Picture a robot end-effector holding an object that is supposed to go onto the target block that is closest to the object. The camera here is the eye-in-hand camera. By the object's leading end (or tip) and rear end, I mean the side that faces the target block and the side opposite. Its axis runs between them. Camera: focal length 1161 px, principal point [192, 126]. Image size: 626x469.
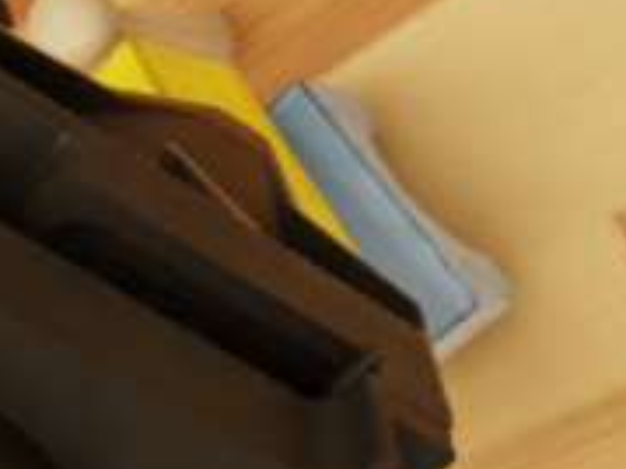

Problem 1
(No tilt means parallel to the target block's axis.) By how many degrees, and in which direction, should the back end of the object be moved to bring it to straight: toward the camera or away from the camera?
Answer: 12°, toward the camera

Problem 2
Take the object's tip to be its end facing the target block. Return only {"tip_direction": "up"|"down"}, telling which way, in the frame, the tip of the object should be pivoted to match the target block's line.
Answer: {"tip_direction": "up"}

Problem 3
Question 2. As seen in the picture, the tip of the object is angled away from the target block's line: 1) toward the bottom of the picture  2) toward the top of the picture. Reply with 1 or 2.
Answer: 1

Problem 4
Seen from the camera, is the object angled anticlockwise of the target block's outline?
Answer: Yes

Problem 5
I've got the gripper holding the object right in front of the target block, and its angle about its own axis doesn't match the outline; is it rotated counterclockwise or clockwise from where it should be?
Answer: It's rotated 2° counterclockwise from where it should be.

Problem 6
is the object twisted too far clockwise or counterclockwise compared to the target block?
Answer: counterclockwise
